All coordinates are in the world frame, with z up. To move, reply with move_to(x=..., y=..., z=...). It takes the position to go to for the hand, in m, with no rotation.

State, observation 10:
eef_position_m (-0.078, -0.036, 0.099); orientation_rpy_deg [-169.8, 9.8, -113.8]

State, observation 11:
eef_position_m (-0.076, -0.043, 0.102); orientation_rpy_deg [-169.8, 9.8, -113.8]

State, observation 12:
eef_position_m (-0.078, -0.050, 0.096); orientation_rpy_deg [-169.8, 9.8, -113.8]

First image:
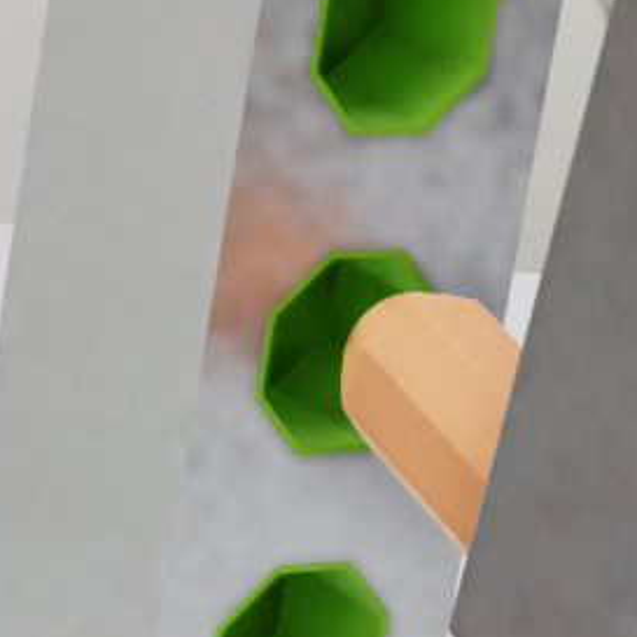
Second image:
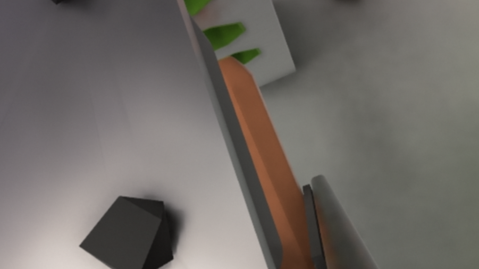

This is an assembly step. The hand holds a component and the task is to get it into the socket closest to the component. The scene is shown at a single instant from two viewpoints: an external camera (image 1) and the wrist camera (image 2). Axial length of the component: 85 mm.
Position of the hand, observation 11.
(-0.076, -0.043, 0.102)
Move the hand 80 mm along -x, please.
move_to(x=-0.158, y=-0.050, z=0.096)
